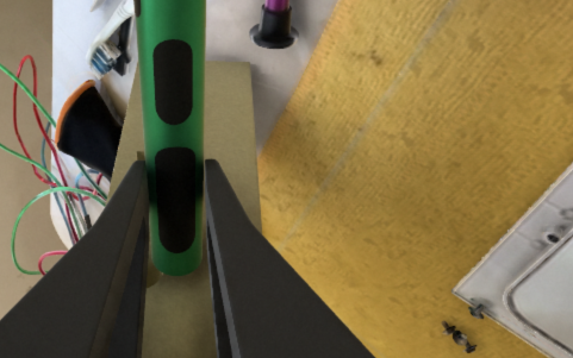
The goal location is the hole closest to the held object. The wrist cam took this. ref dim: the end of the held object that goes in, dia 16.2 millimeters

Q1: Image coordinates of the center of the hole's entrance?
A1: (136, 264)

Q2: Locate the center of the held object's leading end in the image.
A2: (177, 257)

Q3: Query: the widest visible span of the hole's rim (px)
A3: 59

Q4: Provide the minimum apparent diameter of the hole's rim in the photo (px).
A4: 50

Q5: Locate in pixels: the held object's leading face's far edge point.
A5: (174, 237)

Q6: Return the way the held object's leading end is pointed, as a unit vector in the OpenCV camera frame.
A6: [0.02, 0.82, 0.57]

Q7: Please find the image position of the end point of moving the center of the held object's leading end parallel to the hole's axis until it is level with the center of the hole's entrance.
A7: (177, 262)

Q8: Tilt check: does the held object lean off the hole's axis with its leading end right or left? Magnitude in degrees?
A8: 0.4° left

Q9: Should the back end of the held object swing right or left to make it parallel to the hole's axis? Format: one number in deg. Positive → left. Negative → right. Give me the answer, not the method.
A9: +0.4

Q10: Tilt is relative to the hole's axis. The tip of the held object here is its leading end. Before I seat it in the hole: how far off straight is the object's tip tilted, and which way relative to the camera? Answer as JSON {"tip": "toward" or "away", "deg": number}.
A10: {"tip": "toward", "deg": 5.3}

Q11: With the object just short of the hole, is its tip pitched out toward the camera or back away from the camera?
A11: Out toward the camera
